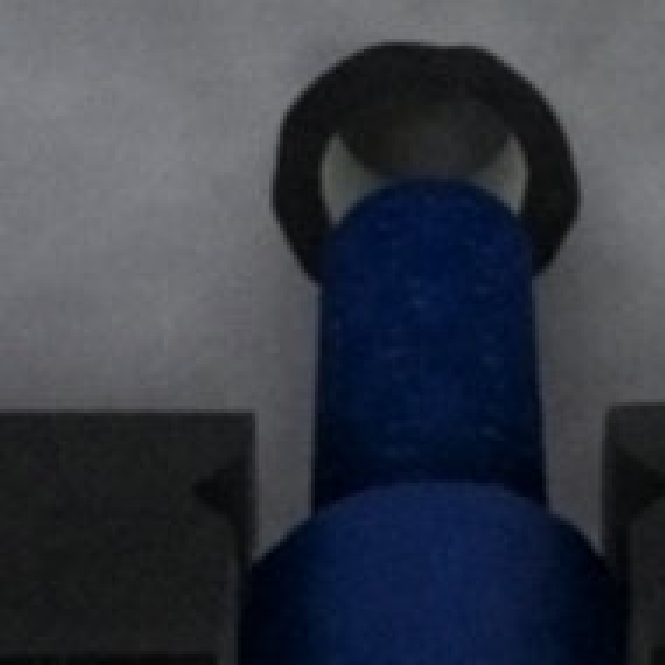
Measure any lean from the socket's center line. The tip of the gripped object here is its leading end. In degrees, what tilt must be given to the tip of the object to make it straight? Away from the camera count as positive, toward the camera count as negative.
+11°

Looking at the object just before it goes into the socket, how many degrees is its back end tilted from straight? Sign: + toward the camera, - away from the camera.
-11°
